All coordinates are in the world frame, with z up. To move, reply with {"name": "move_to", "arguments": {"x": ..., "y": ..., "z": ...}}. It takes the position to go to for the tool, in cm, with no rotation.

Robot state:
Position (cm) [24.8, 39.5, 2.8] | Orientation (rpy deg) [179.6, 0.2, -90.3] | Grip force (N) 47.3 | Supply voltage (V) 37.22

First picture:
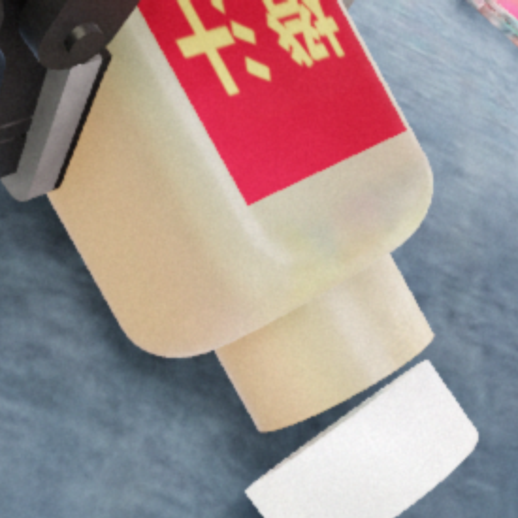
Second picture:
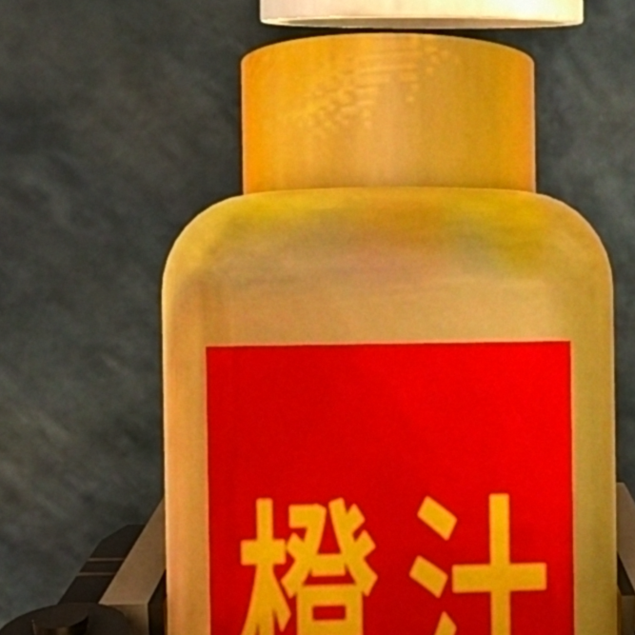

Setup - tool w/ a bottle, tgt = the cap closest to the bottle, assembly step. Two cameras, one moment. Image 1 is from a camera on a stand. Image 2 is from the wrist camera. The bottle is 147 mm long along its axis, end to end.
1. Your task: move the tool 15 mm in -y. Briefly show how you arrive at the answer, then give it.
Now at [24.8, 39.5, 2.8]
Move by [0.0, -1.5, 0.0]
x: 24.8 + 0.0 = 24.8
y: 39.5 - 1.5 = 38.0
z: 2.8 + 0.0 = 2.8
Final answer: {"name": "move_to", "arguments": {"x": 24.8, "y": 38.0, "z": 2.8}}
